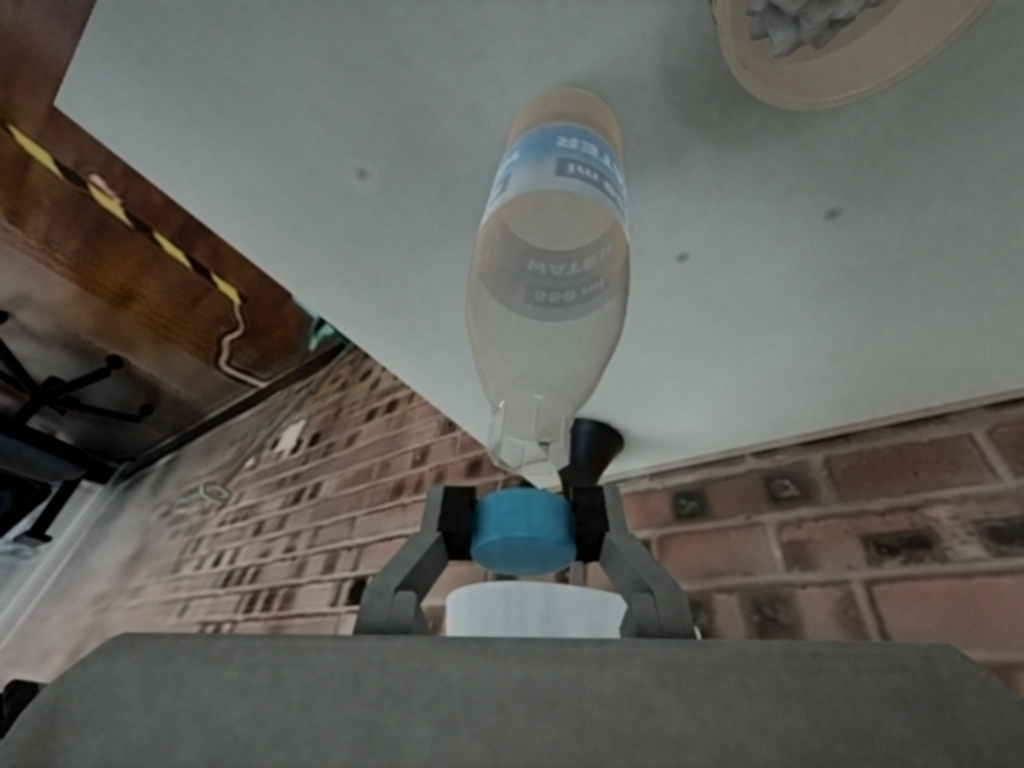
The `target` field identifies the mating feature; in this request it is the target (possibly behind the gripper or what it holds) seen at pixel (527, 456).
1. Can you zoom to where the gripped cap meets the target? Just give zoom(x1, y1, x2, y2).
zoom(430, 380, 620, 570)
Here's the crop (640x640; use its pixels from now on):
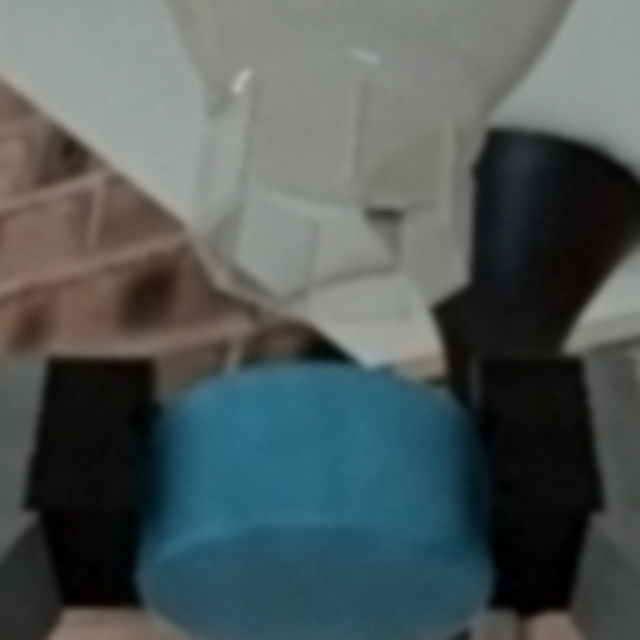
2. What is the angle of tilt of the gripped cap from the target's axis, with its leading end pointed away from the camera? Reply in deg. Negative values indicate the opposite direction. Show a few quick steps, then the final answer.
Leading end at [314, 440]
10 mm back along its center line: [314, 545]
If it were straight, that would be at [302, 546]
The difference has a component of 2.3 px towards the camera
At about 4.08 px/mm, that's 2.3 / 4.08 = 0.6 mm
Its tail end leans asin(0.6 / 10) = 3° that way, so its leading end points away from the camera
=> +3
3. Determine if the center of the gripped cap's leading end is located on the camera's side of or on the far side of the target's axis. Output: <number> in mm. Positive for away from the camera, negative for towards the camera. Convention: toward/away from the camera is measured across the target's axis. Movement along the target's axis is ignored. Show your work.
Leading end at [314, 440], target at [327, 258]
Gap along the axis ≈ 10.4 mm
Pushed straight on, it lands at [326, 340]
Its miss has a component of 81.6 px away from the camera
Scale that way ≈ 5.23 px/mm
Offset = 81.6 / 5.23 = 15.6 mm
=> +15.6
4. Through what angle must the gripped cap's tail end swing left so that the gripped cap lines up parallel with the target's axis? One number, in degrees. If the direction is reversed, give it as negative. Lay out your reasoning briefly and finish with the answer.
Leading end at [314, 440]
10 mm back along its center line: [314, 545]
If it were straight, that would be at [302, 546]
The difference has a component of 11.7 px right
At about 11.28 px/mm, that's 11.7 / 11.28 = 1.0 mm
Its tail end leans asin(1.0 / 10) = 6° that way, so its leading end points left
=> +6
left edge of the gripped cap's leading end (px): [148, 434]
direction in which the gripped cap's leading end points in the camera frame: [0.02, -0.74, 0.68]
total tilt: 7 degrees
